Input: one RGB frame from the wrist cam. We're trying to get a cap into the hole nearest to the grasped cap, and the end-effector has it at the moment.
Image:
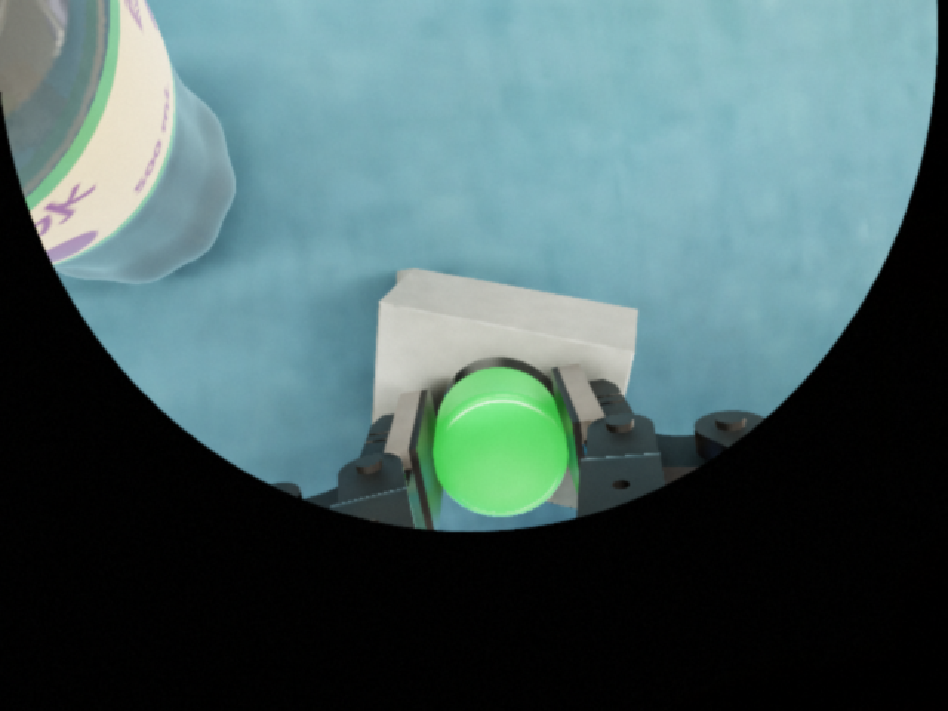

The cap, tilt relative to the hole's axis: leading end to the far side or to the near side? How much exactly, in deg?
far side, 11°

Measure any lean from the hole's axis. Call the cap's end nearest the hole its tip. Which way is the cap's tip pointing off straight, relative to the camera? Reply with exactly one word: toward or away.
away
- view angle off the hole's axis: 30°
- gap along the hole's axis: 7 mm
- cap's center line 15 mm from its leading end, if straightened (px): (485,457)
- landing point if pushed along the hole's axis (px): (503,413)
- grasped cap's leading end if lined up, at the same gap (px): (498,426)
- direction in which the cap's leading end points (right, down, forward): [0.01, -0.28, 0.96]
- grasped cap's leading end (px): (498,426)
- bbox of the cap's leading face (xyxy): [437, 367, 560, 482]
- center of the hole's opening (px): (503,414)
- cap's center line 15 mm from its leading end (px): (500,451)
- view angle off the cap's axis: 22°
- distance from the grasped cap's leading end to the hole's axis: 0 mm
